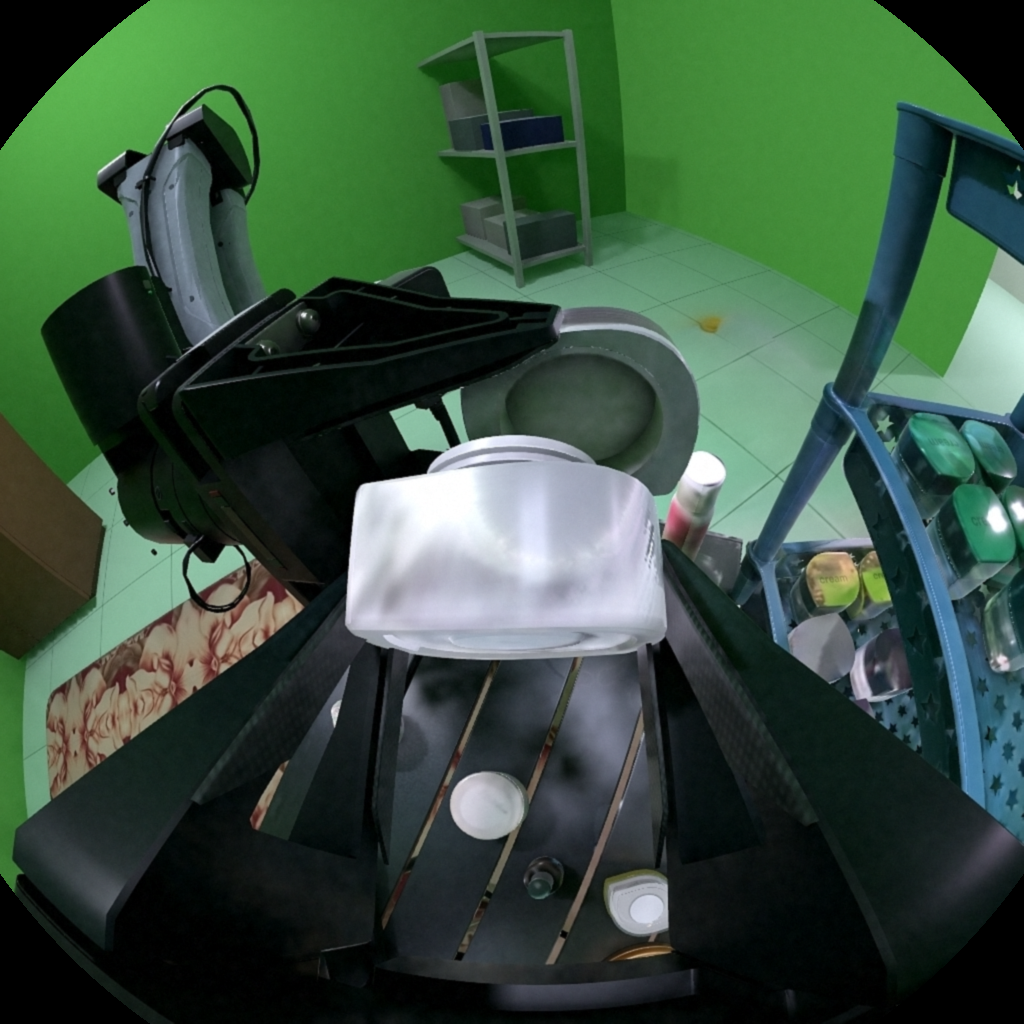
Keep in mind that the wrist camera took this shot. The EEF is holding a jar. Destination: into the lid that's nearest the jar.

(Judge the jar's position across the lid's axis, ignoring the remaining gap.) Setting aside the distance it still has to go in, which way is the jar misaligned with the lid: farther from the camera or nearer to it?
Farther
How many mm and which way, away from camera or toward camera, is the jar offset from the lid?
2.8 mm away from the camera.
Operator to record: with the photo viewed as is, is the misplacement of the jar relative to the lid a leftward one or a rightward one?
Leftward
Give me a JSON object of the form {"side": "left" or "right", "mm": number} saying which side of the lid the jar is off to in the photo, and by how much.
{"side": "left", "mm": 14.2}
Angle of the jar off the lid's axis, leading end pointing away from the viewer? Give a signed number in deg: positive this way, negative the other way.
-20
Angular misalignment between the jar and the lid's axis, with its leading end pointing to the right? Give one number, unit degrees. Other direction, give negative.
-5
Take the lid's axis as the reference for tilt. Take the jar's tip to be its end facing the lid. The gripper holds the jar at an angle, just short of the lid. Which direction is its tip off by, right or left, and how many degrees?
Left, 5 degrees
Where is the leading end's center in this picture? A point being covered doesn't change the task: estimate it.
(513, 484)
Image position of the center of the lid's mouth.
(582, 428)
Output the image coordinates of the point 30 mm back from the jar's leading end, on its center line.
(514, 632)
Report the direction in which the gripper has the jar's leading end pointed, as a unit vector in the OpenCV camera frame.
[0.00, -0.91, 0.41]
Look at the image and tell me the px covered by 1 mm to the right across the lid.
4.3
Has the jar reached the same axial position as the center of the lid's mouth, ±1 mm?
No
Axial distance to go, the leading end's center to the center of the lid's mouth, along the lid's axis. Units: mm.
17.4 mm
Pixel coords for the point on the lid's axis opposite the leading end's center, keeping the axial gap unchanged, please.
(584, 478)
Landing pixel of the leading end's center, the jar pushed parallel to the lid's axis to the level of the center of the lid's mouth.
(520, 434)
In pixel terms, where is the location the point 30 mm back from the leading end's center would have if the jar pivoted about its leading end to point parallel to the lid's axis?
(495, 612)
